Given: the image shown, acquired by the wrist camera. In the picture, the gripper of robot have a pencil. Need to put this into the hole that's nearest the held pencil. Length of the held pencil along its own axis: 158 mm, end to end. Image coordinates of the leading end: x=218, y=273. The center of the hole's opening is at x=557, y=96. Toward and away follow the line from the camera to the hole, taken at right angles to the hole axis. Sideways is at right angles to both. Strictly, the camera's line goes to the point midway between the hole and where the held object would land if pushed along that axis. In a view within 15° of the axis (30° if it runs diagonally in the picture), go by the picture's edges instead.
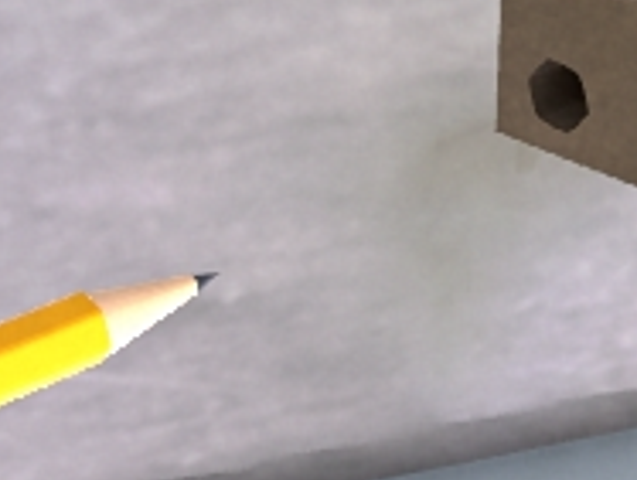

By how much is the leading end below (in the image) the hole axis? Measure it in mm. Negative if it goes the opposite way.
+3.7

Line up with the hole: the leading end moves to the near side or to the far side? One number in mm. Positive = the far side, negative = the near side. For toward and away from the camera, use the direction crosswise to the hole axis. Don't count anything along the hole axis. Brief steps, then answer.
Leading end at x=218, y=273, hole at x=557, y=96
Gap along the axis ≈ 51.4 mm
Pushed straight in, it lands at x=545, y=135
Its miss has a component of 27.7 px to the far side
Scale that way ≈ 6.2 px/mm
Offset = 27.7 / 6.2 = 4.5 mm
So: -4.5
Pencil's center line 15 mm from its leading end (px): x=98, y=323
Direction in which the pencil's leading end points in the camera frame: [0.80, -0.21, 0.57]
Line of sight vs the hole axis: 43 degrees
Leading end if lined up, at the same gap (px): x=228, y=229
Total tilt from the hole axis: 2 degrees
